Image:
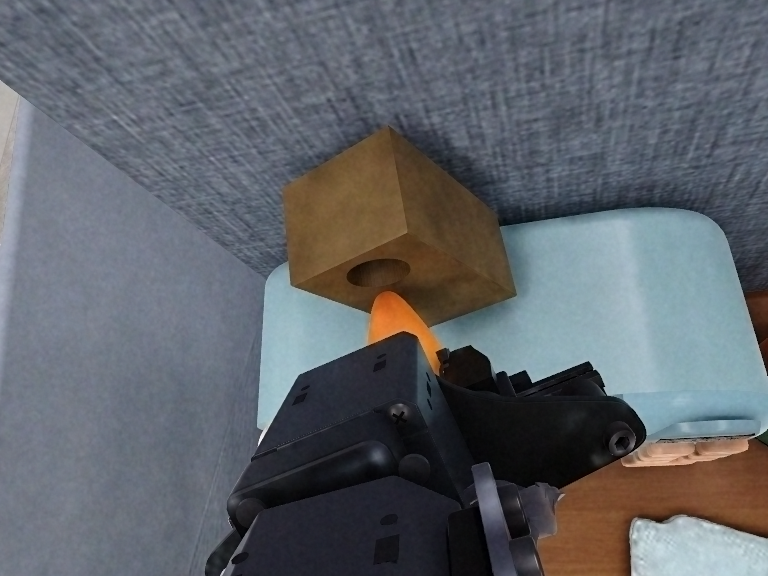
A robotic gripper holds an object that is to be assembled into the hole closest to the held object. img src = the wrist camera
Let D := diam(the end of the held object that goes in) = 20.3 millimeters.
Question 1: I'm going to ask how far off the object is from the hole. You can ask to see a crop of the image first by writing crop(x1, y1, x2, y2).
crop(340, 220, 460, 340)
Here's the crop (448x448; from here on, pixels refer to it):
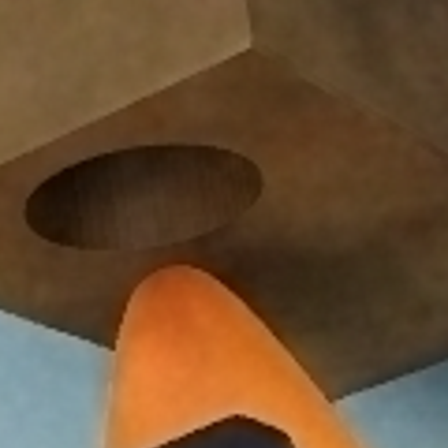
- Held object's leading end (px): (165, 270)
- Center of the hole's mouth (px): (144, 199)
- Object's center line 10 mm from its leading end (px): (194, 368)
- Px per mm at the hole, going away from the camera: 4.7
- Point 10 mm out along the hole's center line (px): (160, 302)
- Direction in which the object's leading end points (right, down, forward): [-0.26, -0.88, 0.40]
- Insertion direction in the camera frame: [-0.14, -0.91, 0.39]
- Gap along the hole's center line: 3.6 mm
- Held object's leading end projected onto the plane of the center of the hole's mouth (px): (159, 235)
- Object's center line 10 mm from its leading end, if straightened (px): (181, 371)
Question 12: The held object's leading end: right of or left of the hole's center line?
Right
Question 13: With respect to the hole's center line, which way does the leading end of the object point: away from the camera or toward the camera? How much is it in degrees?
Away, 1°
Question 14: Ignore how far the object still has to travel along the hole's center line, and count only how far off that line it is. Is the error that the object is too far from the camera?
Yes
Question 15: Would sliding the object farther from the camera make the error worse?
Yes
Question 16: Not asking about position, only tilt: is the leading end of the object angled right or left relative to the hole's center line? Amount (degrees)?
Left, 7°
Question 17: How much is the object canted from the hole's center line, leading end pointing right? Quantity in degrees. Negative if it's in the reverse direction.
-7
